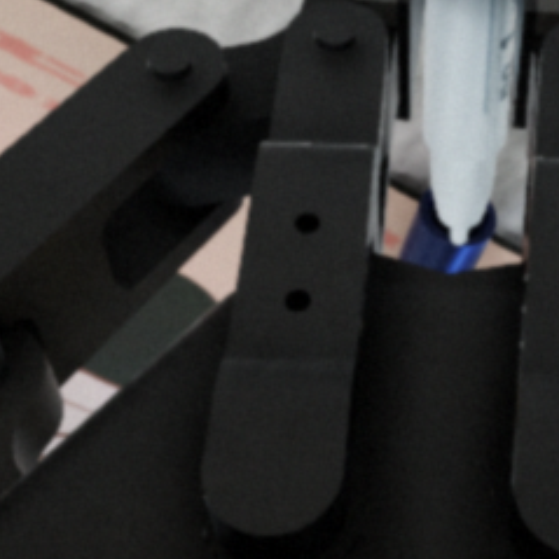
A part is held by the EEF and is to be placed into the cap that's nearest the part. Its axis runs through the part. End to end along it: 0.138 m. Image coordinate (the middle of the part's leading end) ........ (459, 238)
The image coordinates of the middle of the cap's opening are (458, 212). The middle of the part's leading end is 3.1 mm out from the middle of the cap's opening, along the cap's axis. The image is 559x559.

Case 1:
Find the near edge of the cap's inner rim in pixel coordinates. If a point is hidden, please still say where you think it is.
(448, 234)

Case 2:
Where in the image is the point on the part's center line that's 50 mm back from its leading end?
(470, 23)

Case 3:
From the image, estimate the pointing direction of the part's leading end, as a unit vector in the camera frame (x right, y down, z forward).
[-0.04, 0.71, 0.71]

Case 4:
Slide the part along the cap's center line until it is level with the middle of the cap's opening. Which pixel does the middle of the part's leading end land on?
(454, 248)

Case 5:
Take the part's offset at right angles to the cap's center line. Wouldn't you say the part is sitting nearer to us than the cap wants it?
Yes

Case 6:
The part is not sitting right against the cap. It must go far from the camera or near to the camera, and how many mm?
Far from the camera, by 8 mm.

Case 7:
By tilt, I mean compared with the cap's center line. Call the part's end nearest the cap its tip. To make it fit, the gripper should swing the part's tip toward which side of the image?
Left

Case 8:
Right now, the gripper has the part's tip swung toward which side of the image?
Right

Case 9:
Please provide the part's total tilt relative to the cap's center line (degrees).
14°
